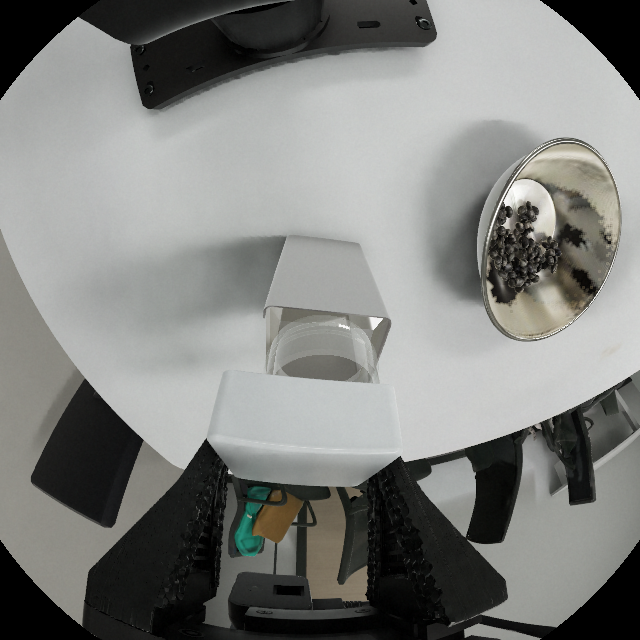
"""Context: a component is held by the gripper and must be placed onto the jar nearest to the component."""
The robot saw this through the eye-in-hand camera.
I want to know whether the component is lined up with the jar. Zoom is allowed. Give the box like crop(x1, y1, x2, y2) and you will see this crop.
crop(160, 290, 460, 590)
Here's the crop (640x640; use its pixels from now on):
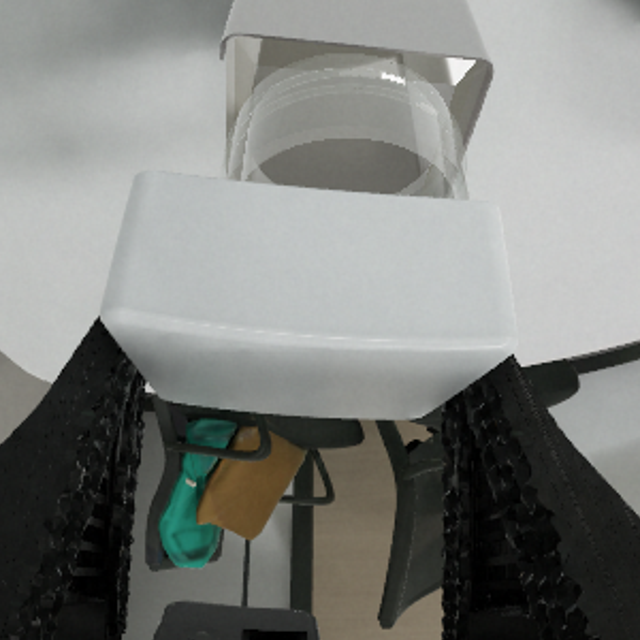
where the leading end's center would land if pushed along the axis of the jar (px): [308, 215]
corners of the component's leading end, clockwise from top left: [128, 165], [507, 200], [418, 324], [173, 304]
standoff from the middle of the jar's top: 14 mm

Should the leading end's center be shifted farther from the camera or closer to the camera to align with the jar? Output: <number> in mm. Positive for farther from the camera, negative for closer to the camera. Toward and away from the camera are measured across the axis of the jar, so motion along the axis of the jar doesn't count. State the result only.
1
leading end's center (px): [306, 268]

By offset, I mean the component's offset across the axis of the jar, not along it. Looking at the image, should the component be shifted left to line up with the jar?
No
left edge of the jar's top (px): [221, 214]
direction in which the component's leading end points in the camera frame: [0.02, -0.71, 0.71]
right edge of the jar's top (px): [467, 216]
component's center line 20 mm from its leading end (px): [300, 367]

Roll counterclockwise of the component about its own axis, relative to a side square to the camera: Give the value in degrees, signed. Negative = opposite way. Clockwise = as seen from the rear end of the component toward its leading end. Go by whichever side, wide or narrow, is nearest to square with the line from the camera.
-3

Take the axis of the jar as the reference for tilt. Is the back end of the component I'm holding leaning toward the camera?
No.

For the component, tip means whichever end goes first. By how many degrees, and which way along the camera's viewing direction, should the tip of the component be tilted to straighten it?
9° away from the camera
